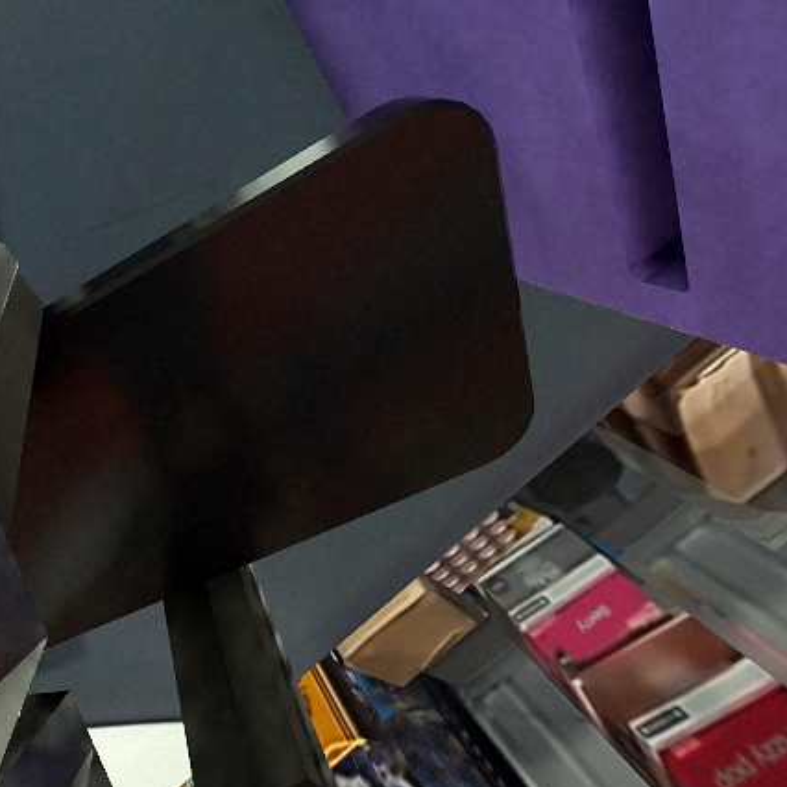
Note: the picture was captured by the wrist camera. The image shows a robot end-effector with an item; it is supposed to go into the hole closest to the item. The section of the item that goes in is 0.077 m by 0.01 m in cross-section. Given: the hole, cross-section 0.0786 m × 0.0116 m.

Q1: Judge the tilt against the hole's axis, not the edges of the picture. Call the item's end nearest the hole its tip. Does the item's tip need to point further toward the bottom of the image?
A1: No
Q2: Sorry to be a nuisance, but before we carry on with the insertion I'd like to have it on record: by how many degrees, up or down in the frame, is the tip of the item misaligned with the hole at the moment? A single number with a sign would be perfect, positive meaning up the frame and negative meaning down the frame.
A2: -15°
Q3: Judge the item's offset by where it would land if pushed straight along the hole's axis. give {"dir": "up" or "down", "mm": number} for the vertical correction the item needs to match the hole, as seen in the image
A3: {"dir": "up", "mm": 7.6}
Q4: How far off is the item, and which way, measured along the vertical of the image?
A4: 7.6 mm toward the bottom
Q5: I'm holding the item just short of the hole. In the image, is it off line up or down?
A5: down
